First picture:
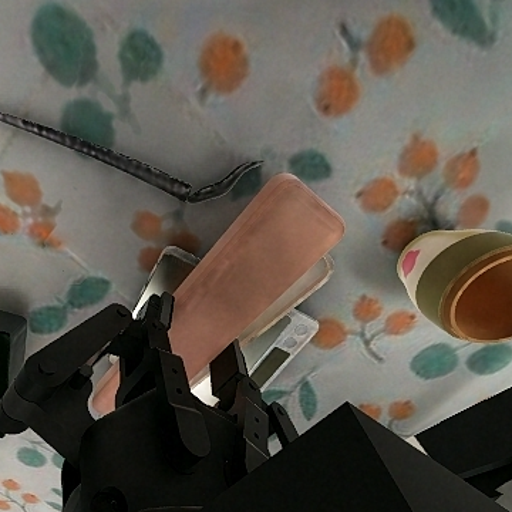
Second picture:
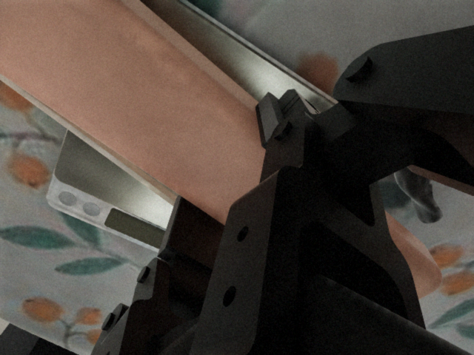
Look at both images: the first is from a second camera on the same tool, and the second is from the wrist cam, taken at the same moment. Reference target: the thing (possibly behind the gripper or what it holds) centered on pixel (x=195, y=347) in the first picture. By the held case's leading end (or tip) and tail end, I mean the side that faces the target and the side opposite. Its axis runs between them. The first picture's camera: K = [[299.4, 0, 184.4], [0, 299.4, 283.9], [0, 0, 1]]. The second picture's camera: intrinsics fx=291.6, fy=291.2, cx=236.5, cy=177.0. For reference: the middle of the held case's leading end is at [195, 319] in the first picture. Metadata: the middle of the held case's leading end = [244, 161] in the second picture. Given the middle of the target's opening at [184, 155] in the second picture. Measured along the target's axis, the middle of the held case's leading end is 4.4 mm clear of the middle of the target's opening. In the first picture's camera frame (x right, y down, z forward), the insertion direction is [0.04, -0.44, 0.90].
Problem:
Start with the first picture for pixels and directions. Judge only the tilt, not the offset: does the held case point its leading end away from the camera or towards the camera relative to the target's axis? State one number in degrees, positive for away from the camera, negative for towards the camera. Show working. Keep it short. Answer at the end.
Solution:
If it were straight, the held case would be seen about 33° from end-on
It's seen about 34° from end-on
Its tail end leans 34 - 33 = 1° away from the camera, so its leading end points towards the camera
So: -1
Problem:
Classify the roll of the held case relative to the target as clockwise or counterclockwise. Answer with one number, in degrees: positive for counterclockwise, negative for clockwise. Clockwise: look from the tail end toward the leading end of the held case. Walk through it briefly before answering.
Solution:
Across its leading end, its midline runs from [167, 301] to [221, 336]
Matched to the target, that would run from [168, 299] to [219, 338]
So it's rolled about 5° counterclockwise
So: 5
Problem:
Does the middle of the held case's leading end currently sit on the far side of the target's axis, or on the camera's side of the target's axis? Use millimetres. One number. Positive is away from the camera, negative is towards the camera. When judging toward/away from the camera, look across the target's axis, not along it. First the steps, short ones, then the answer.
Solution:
The first picture: leading end at [195, 319], target at [195, 347]
The second picture: leading end at [244, 161], target at [184, 155]
Let g be the gap along the axis, d the offset away from the first picture's camera, and s the offset to the right in the first picture
s ≈ -0.9 mm
In the first picture it looks -17.6 mm out along the axis: 0.62 g + 0.79 d = -17.6
In the second picture it looks 23.5 mm across the axis (right is positive): -0.93 d + 0.38 s = 23.5
Solving: g = 4.3 mm, d = -25.6 mm
So: -25.6
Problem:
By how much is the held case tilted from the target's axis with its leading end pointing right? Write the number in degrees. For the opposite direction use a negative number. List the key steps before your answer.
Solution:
Leading end at [195, 319]
20 mm back along its center line: [194, 338]
If it were straight, that would be at [194, 337]
The difference has a component of 0.4 px left
At about 1.7 px/mm, that's 0.4 / 1.7 = 0.2 mm
Its tail end leans asin(0.2 / 20) = 1° that way, so its leading end points right
So: 1
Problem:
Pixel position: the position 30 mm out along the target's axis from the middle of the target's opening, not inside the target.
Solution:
[195, 378]
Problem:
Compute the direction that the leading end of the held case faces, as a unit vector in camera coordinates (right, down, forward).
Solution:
[0.06, -0.47, 0.88]
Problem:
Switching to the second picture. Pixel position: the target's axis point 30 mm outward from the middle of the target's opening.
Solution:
[168, 193]
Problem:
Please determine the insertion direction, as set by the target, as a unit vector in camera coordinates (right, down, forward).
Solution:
[0.03, -0.50, 0.87]
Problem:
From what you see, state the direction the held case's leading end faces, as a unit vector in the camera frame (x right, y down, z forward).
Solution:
[0.06, -0.49, 0.87]
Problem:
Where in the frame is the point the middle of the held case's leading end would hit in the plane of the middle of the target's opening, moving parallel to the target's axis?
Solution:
[244, 156]
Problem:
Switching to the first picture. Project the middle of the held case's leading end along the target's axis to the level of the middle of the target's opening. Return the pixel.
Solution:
[195, 315]
